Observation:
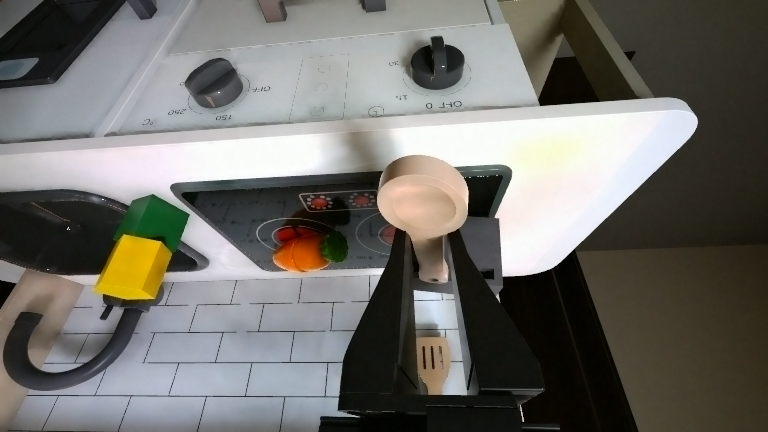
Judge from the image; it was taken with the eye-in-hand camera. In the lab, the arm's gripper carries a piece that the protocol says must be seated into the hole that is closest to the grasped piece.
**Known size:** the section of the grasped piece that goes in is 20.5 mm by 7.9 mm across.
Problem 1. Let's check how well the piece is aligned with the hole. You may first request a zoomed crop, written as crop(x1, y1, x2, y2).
crop(360, 200, 480, 320)
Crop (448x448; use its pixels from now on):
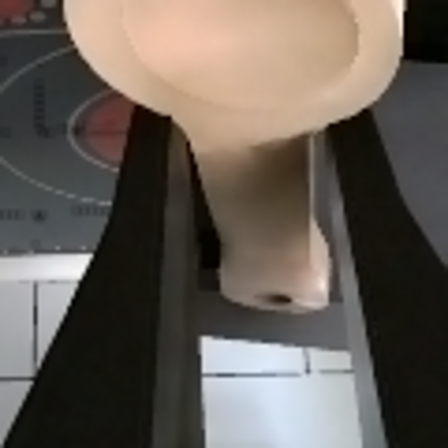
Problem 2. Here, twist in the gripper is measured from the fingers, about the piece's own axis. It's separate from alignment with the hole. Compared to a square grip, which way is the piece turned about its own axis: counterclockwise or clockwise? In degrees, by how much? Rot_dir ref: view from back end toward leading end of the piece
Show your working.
Across its leading end, its midline runs from (250, 288) to (304, 293)
Square in the fingers, that would run from (250, 292) to (304, 290)
So it's rolled about 9° clockwise
So: Clockwise, 9°
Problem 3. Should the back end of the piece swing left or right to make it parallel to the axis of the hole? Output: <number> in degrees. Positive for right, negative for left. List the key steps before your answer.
Leading end at (277, 291)
50 mm back along its center line: (268, 215)
If it were straight, that would be at (291, 189)
The difference has a component of 20.6 px left
At about 6.15 px/mm, that's 20.6 / 6.15 = 3.3 mm
Its back end leans asin(3.3 / 50) = 4° that way, so its leading end points right
So: +4
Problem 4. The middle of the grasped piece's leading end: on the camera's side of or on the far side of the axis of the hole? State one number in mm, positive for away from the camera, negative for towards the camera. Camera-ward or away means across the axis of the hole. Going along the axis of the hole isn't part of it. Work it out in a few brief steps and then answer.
Leading end at (277, 291), hole at (246, 252)
Gap along the axis ≈ 10.0 mm
Pushed straight in, it lands at (275, 307)
Its miss has a component of 50.8 px towards the camera
Scale that way ≈ 4.46 px/mm
Offset = 50.8 / 4.46 = 11.4 mm
So: -11.4
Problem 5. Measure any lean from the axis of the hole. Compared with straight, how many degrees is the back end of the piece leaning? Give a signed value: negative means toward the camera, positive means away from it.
-6°
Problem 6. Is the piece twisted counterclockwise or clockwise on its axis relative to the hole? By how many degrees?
Clockwise, 1°
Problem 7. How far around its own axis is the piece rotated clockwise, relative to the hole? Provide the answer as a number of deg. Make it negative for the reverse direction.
+1
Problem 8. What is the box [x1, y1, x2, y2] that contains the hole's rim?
[195, 228, 298, 277]
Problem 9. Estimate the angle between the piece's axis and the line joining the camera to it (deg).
14°
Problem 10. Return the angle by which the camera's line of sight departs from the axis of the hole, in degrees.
21°
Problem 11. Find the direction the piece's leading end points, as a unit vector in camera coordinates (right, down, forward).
[0.18, 0.43, 0.89]
